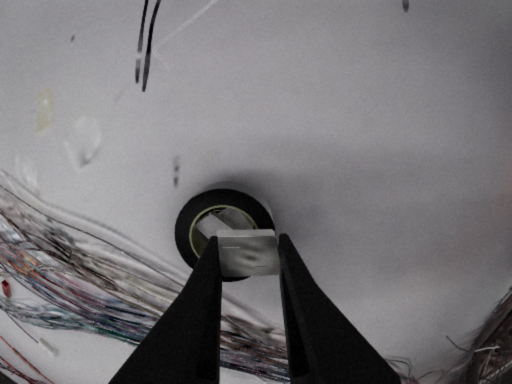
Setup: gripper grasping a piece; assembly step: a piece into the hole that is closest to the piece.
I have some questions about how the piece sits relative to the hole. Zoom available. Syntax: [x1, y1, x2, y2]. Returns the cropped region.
[120, 150, 340, 370]
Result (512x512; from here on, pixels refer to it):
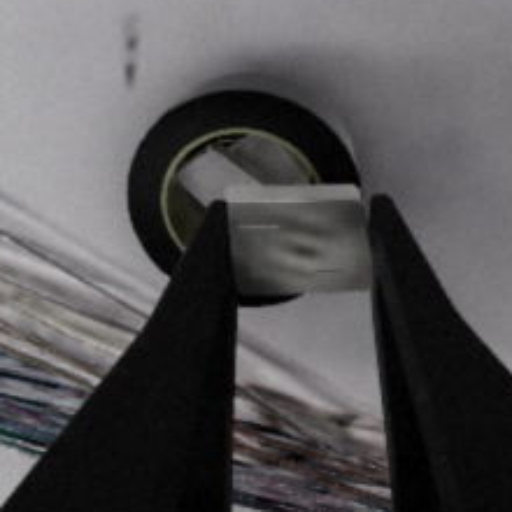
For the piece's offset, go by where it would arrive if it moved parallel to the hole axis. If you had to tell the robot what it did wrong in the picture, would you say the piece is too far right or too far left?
I'd say it's too far right.
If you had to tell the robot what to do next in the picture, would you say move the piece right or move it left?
I'd say move it left.
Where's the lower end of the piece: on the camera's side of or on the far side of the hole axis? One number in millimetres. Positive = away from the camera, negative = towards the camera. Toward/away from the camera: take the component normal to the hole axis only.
-6.4
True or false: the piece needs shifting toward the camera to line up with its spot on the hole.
False
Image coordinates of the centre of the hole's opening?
x=242, y=208
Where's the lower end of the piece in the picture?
x=301, y=229
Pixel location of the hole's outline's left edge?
x=165, y=195
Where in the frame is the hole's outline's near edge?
x=252, y=133
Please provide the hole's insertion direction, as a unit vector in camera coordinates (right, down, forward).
[-0.01, -0.23, 0.97]
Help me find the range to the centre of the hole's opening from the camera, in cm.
13.7 cm
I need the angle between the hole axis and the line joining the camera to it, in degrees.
25.2°
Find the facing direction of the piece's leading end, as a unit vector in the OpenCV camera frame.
[-0.03, -0.22, 0.97]
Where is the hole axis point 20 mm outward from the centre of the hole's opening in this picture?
x=232, y=248
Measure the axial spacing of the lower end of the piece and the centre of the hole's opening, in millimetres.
19.5 mm
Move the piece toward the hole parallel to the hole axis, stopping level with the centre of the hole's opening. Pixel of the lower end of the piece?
x=302, y=192
